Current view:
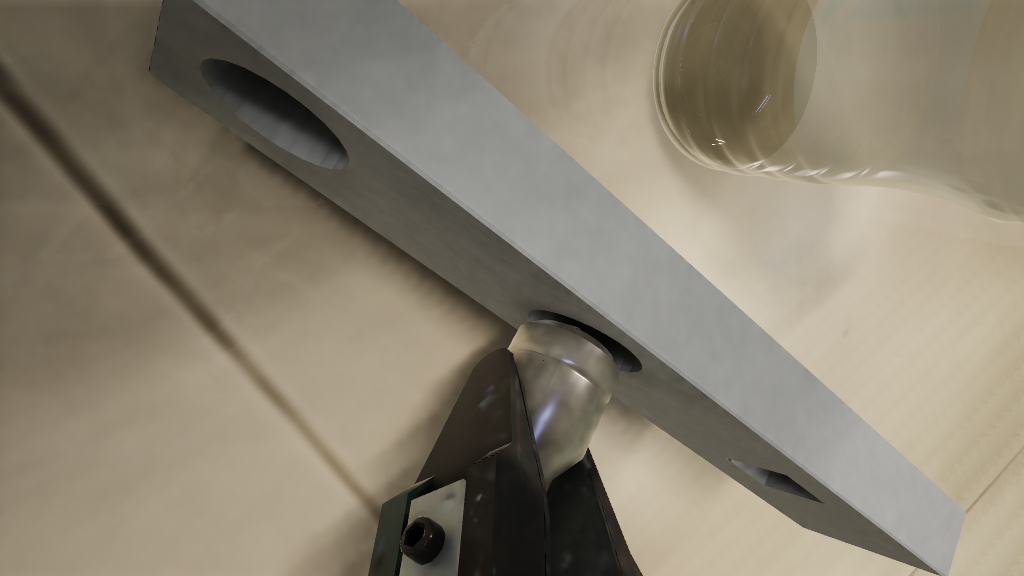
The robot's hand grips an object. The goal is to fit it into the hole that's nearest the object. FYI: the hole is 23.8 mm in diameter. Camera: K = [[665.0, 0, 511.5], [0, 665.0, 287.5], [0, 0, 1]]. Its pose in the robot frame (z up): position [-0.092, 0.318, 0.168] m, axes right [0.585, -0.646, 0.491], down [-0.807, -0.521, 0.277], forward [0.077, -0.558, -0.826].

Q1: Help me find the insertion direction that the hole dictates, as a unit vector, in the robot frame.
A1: [0.97, 0.00, -0.23]
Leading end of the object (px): [572, 345]
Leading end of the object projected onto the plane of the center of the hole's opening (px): [575, 338]
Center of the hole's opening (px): [583, 341]
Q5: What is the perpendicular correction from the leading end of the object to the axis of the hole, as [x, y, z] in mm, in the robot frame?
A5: [0.3, -1.1, 1.2]
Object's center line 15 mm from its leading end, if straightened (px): [537, 416]
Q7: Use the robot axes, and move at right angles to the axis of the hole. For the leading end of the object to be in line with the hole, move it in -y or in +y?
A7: -y
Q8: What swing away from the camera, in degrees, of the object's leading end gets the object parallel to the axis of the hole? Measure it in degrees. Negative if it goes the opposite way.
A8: -9
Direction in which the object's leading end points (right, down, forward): [0.45, -0.79, 0.41]
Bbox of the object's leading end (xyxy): [524, 314, 621, 374]
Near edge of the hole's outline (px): [591, 326]
